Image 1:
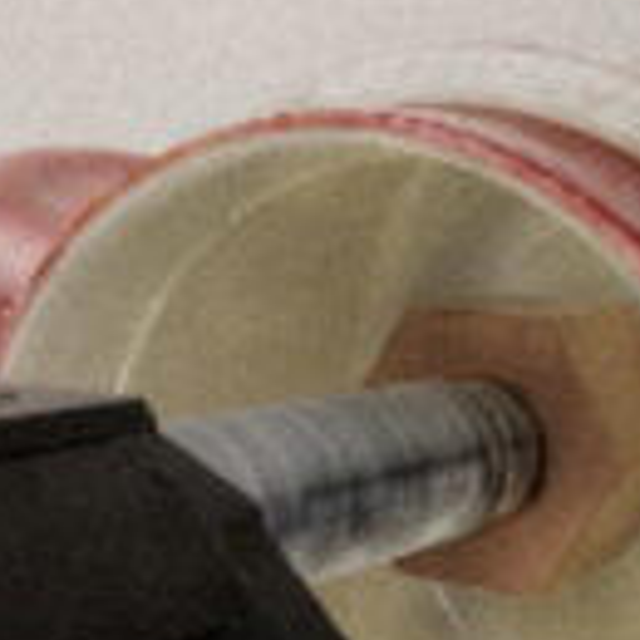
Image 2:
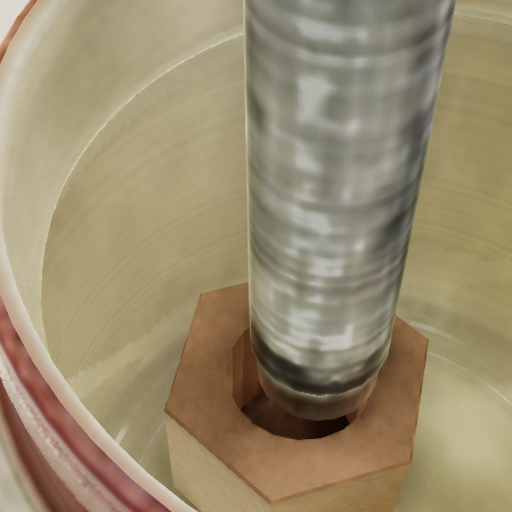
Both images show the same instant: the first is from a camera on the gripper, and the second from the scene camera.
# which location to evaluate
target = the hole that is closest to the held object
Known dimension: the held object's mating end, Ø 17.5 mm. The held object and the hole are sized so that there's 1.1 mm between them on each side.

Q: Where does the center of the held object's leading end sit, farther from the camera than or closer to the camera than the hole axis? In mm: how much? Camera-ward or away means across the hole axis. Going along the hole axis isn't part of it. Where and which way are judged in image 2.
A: closer, 0.5 mm

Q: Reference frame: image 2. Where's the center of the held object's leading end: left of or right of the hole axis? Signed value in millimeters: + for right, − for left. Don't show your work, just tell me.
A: 2.2

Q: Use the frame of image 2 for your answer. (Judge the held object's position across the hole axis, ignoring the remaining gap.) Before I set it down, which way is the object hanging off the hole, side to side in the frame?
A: Right

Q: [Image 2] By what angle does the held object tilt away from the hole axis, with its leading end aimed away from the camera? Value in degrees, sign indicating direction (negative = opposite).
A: -2.6

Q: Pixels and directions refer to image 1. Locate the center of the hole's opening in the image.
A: [469, 452]

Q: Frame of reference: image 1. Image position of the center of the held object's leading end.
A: [481, 448]

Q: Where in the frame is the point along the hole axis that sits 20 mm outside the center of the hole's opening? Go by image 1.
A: [383, 479]

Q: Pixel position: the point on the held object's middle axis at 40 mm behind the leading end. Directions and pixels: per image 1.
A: [273, 497]

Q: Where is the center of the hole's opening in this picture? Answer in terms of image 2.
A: [300, 372]

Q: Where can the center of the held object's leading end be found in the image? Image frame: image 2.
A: [316, 374]

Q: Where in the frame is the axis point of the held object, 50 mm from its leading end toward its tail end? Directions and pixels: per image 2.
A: [341, 85]

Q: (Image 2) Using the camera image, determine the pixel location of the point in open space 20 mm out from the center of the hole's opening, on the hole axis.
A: [310, 289]

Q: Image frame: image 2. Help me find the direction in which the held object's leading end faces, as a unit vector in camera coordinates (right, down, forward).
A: [-0.01, 0.60, 0.80]

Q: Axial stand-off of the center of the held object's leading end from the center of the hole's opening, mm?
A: 0.9 mm

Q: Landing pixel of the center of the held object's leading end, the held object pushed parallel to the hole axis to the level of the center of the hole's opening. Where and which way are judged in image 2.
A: [316, 377]

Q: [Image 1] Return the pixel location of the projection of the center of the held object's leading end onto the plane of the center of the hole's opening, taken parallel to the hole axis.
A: [485, 447]

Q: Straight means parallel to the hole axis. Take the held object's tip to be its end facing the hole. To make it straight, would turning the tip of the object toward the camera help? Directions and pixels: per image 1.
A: No
